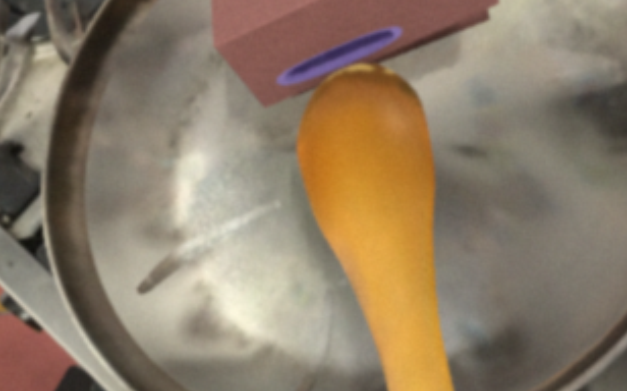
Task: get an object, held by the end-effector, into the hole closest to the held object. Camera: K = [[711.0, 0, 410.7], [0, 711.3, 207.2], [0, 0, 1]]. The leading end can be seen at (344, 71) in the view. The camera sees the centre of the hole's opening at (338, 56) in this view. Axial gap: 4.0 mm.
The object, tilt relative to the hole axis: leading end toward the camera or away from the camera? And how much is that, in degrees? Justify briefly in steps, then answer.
Leading end at (344, 71)
50 mm back along its center line: (370, 182)
If it were straight, that would be at (366, 176)
The difference has a component of 6.6 px away from the camera
At about 2.05 px/mm, that's 6.6 / 2.05 = 3.2 mm
Its back end leans asin(3.2 / 50) = 4° that way, so its leading end points toward the camera
Answer: toward, 4°

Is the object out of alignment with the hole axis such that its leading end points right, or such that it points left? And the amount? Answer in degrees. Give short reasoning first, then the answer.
Leading end at (344, 71)
50 mm back along its center line: (370, 182)
If it were straight, that would be at (366, 176)
The difference has a component of 2.7 px right
At about 3.19 px/mm, that's 2.7 / 3.19 = 0.8 mm
Its back end leans asin(0.8 / 50) = 1° that way, so its leading end points left
Answer: left, 1°

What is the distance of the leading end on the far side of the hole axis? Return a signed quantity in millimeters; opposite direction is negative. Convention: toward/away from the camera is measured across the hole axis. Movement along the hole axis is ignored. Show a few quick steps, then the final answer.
Leading end at (344, 71), hole at (338, 56)
Gap along the axis ≈ 4.0 mm
Pushed straight in, it lands at (342, 63)
Its miss has a component of 7.5 px away from the camera
Scale that way ≈ 2.2 px/mm
Offset = 7.5 / 2.2 = 3.4 mm
Answer: 3.4

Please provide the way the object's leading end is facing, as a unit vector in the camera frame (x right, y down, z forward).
[-0.22, -0.81, 0.55]

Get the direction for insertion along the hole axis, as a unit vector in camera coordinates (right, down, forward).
[-0.20, -0.77, 0.60]

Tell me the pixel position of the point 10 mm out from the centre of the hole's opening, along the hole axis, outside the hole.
(342, 75)

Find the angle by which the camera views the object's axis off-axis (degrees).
45°

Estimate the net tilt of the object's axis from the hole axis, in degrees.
4°
